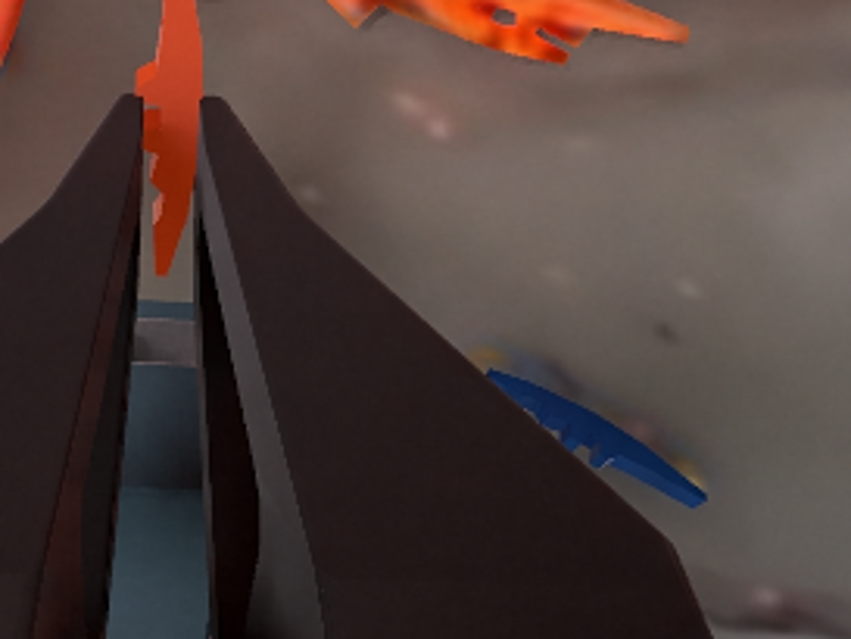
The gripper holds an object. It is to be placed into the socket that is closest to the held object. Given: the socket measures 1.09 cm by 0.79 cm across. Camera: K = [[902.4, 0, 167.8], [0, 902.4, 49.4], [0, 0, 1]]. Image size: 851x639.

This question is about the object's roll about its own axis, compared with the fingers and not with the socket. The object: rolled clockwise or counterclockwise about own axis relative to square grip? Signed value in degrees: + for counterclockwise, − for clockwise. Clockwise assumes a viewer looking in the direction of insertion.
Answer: 0.6

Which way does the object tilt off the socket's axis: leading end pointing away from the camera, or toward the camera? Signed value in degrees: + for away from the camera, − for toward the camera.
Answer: -9.1

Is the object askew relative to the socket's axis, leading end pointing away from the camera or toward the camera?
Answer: Toward

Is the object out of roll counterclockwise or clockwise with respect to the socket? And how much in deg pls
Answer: 1.7 degrees counterclockwise
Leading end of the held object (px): (161, 263)
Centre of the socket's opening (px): (159, 341)
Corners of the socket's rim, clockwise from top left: (125, 318), (195, 322), (194, 364), (121, 360)
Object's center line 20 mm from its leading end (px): (169, 138)
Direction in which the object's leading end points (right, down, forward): [-0.06, 0.91, 0.40]
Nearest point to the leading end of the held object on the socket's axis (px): (164, 253)
